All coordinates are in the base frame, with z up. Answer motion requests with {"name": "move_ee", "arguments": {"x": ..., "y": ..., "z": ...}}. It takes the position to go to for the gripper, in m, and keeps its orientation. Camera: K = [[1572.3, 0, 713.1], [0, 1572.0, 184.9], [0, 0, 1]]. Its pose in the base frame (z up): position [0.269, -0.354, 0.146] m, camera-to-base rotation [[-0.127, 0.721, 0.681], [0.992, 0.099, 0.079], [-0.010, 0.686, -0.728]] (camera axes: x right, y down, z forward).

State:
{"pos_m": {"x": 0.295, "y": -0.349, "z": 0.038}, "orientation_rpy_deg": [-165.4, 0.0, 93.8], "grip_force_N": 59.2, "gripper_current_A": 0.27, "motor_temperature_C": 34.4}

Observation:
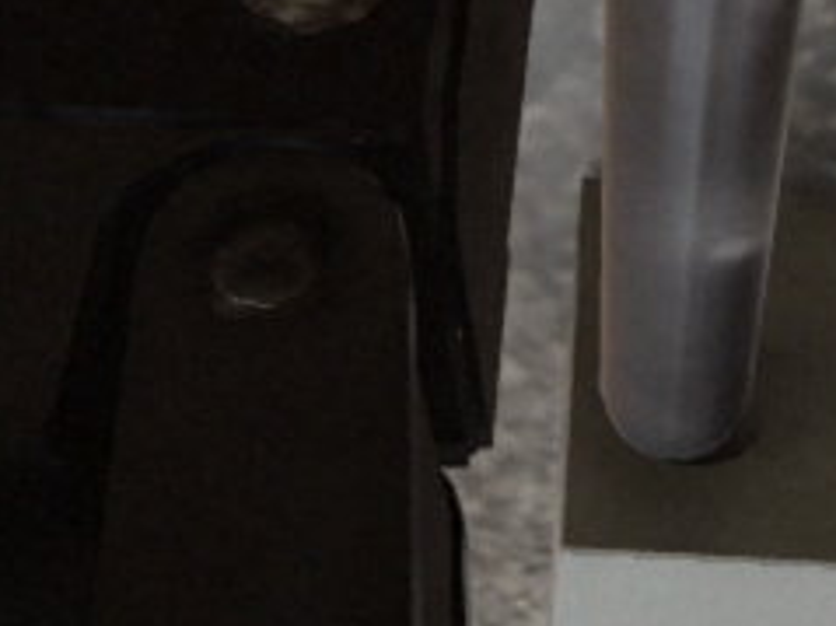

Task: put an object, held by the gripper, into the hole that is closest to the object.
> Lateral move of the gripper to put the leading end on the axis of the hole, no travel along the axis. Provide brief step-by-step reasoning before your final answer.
Now at {"x": 0.295, "y": -0.349, "z": 0.038}
Move by {"x": 0.000, "y": 0.002, "z": -0.006}
x: 0.295 + 0.000 = 0.295
y: -0.349 + 0.002 = -0.347
z: 0.038 - 0.006 = 0.032
Answer: {"name": "move_ee", "arguments": {"x": 0.295, "y": -0.347, "z": 0.032}}
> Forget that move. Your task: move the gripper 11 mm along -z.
{"name": "move_ee", "arguments": {"x": 0.295, "y": -0.349, "z": 0.027}}
